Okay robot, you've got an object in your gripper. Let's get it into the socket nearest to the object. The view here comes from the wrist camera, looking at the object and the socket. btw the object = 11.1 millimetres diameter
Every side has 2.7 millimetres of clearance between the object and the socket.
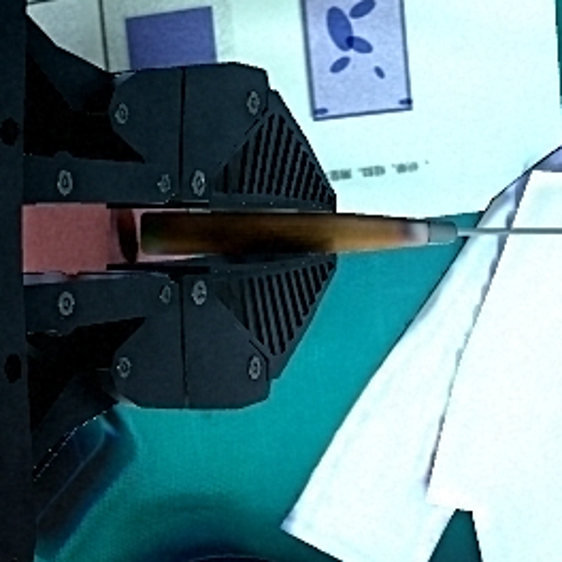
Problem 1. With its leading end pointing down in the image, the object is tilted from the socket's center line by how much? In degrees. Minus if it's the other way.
-8

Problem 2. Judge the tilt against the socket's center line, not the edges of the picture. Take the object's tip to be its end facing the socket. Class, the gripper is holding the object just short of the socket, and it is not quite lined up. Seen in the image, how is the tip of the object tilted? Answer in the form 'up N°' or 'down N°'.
up 8°

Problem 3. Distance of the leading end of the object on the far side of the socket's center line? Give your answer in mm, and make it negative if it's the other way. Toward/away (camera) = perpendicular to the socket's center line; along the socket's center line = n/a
0.2

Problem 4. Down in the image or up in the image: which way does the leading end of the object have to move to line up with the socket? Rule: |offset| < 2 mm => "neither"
neither

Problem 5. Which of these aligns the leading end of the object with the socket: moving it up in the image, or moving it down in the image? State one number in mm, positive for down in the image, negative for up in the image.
-0.8

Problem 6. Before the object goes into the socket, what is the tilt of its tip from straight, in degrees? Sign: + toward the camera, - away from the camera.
+13°

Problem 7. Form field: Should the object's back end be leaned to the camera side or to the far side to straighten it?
The back end should be leaned 13° to the camera side.
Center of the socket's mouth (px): (127, 232)
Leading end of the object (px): (140, 233)
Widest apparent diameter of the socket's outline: 65 px
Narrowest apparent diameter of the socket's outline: 18 px
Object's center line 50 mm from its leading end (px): (329, 232)
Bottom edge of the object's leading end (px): (140, 255)
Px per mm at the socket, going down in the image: 4.0
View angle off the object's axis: 87°
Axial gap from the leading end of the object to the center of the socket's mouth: 3.4 mm
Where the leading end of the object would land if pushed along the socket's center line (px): (128, 235)
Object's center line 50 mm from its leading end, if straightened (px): (330, 206)
